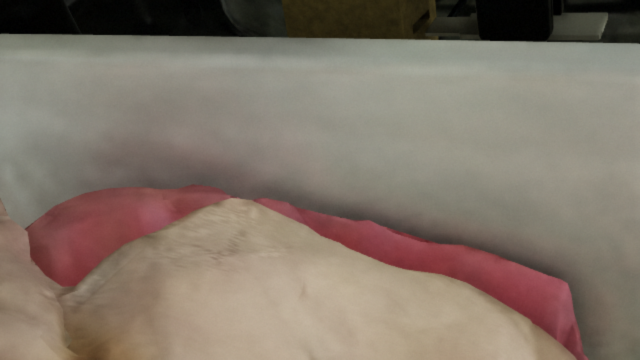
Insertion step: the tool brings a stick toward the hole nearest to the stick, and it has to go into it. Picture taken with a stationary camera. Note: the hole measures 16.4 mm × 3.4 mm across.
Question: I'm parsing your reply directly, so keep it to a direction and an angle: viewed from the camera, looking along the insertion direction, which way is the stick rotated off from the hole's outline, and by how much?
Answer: counterclockwise 7°
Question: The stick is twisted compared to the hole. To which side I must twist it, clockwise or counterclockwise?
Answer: Clockwise
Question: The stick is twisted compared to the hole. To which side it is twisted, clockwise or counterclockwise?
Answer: Counterclockwise
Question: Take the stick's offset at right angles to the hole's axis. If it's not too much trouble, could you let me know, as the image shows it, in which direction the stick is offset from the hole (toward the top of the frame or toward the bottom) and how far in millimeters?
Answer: Toward the bottom of the frame, 1.5 mm
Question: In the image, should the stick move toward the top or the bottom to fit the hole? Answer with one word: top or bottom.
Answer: top
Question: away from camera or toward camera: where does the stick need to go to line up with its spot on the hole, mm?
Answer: toward camera, 2.4 mm
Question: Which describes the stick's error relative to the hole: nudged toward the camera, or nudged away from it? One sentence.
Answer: It's nudged away from the camera.
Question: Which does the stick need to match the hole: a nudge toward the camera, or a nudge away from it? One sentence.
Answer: It needs a nudge toward the camera.
